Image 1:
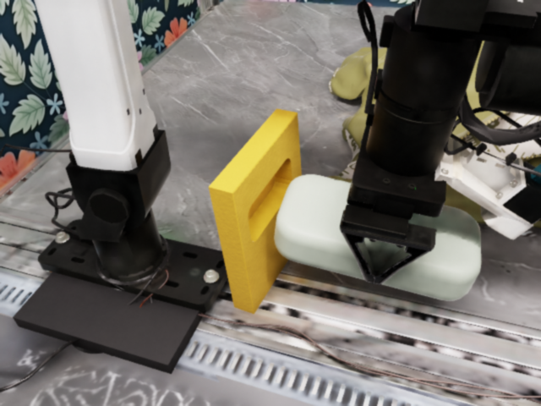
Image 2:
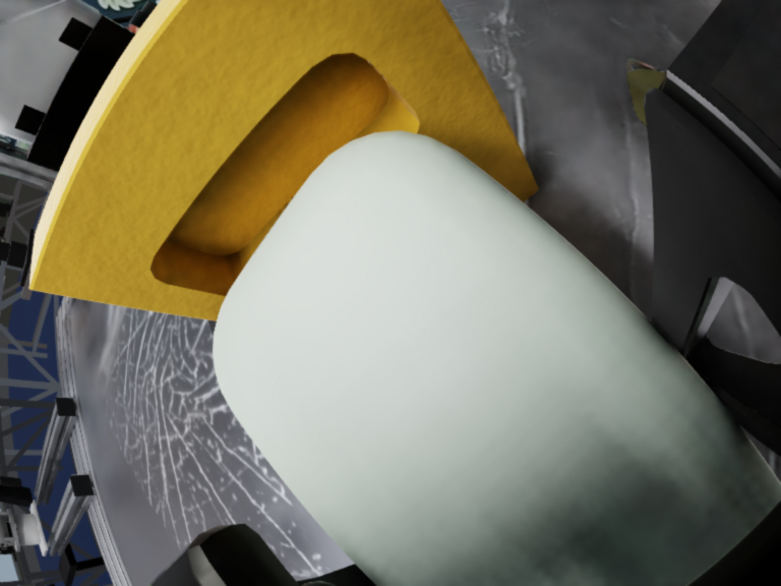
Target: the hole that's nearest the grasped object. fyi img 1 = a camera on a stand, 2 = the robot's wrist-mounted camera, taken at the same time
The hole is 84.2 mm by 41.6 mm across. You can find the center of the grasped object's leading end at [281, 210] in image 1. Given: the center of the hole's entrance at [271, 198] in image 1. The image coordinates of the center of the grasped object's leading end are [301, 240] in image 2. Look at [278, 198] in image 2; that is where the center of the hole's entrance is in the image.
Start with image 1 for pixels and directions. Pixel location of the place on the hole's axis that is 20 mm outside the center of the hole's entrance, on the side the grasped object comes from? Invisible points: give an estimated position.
[292, 204]
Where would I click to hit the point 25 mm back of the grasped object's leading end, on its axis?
[308, 217]
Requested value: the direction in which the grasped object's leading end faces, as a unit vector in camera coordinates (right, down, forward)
[-0.96, -0.24, 0.13]
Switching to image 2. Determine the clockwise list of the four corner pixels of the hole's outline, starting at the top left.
[344, 36], [430, 128], [245, 300], [139, 278]
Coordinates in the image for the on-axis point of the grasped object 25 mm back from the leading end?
[359, 303]
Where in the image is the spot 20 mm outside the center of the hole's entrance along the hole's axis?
[301, 253]
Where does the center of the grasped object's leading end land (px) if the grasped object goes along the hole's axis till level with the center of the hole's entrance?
[290, 215]
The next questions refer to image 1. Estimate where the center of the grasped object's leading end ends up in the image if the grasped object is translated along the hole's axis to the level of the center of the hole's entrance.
[271, 207]
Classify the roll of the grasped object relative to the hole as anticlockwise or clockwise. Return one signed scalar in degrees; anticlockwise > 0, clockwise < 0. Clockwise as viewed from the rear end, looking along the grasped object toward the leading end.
-1
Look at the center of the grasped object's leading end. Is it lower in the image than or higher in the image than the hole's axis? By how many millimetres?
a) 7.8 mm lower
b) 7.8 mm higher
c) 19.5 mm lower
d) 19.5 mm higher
a
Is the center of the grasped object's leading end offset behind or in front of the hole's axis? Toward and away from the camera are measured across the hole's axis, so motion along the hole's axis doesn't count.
Behind
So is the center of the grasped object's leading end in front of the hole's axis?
No
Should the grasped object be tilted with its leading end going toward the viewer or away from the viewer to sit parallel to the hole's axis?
Away
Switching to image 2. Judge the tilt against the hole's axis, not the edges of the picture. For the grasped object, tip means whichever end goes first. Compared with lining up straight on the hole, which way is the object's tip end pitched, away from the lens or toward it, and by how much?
Toward the lens, 3°
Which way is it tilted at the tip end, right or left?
left
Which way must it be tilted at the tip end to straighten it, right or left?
right
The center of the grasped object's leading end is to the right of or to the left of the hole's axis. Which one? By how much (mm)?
1.5 mm right
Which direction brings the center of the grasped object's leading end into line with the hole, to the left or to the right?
Left
